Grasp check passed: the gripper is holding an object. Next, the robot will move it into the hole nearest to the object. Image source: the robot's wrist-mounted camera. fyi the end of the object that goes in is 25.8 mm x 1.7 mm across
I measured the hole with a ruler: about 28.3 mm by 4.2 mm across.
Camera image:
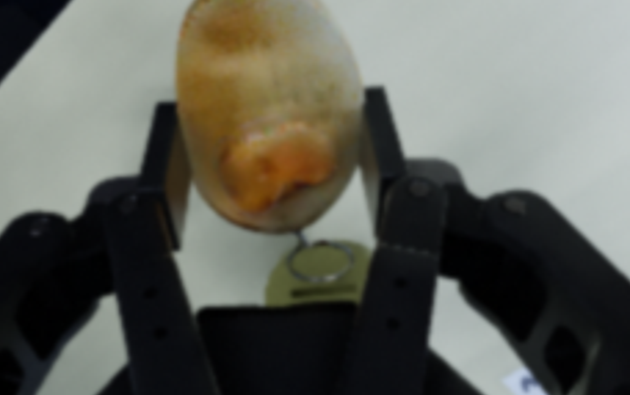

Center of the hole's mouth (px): (324, 291)
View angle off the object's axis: 33°

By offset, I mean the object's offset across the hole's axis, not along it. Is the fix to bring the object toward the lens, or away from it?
Away from the lens, 2.4 mm.

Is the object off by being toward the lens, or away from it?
Toward the lens, 2.4 mm.

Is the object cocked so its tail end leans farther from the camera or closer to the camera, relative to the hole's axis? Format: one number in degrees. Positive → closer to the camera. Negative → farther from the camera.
0

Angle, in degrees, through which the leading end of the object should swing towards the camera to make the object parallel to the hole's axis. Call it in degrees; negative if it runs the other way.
0
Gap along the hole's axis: 11.5 mm
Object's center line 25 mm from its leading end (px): (317, 243)
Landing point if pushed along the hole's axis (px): (325, 296)
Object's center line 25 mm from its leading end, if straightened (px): (316, 243)
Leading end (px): (322, 281)
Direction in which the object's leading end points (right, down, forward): [0.15, 0.62, 0.77]
